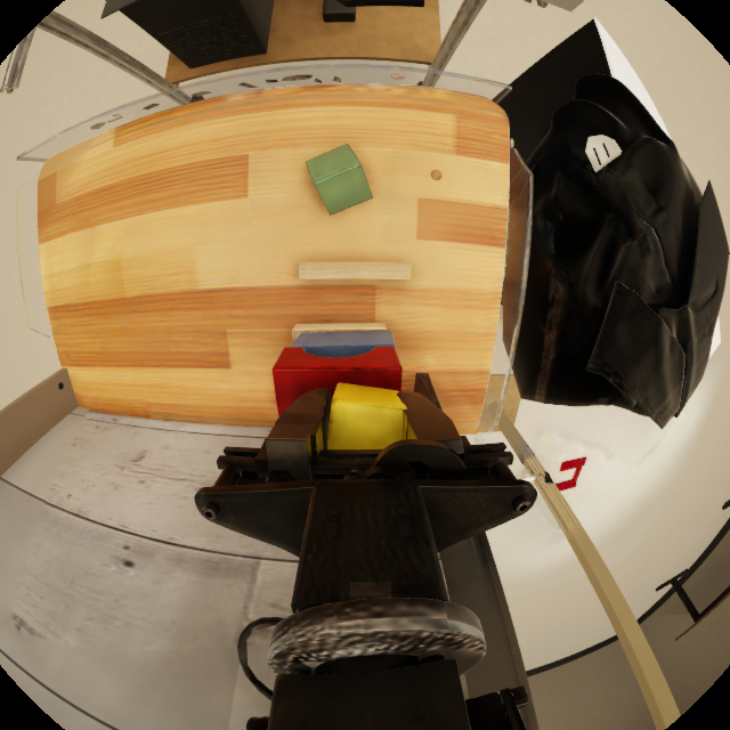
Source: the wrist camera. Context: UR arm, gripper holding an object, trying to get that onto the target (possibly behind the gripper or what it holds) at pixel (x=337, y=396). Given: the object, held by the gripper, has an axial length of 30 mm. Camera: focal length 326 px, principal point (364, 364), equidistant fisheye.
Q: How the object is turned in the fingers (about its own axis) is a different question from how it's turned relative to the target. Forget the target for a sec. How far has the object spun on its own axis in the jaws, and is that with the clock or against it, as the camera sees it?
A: 9 degrees with the clock

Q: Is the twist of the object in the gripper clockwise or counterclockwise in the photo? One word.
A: clockwise

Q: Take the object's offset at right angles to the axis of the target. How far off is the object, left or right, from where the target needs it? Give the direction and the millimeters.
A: 12.7 mm right

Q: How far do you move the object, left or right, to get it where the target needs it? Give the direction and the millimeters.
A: 12.7 mm left

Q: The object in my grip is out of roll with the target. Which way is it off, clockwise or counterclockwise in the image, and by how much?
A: Clockwise, by 9°.

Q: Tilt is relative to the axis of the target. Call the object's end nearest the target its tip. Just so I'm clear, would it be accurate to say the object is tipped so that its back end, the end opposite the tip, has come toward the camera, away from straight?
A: Yes

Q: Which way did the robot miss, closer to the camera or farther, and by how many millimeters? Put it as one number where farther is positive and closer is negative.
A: +6.6 mm
